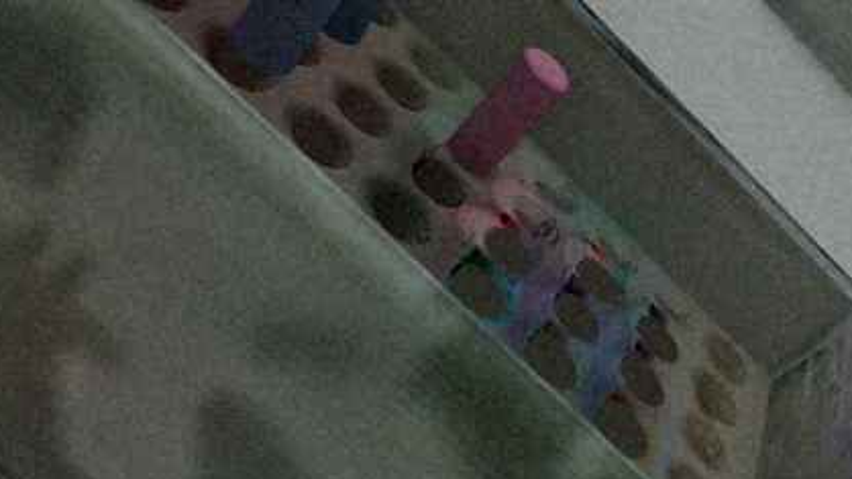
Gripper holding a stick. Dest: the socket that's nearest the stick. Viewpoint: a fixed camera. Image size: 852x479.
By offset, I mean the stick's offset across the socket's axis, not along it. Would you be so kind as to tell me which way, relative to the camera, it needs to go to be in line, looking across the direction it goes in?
Toward the camera
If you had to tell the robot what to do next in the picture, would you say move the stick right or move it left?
I'd say move it left.
